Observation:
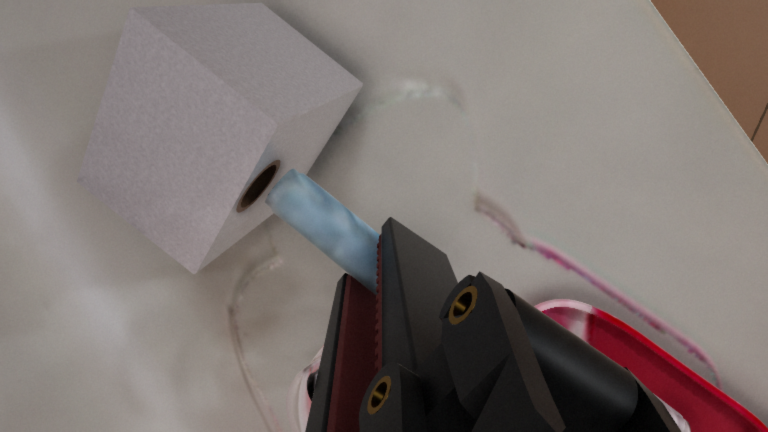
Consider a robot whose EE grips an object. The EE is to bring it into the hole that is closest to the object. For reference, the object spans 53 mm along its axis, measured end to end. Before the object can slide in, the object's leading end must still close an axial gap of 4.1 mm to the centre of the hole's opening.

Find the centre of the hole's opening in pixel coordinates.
(258, 186)
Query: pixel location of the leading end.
(278, 184)
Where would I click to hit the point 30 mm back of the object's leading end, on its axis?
(353, 245)
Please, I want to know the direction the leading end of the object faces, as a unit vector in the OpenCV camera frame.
[-0.78, -0.63, -0.01]
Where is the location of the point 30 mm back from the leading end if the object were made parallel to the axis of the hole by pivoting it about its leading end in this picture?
(353, 244)
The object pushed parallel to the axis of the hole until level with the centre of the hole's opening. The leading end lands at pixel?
(268, 176)
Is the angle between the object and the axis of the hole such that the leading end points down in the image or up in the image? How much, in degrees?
up, 0.4 deg
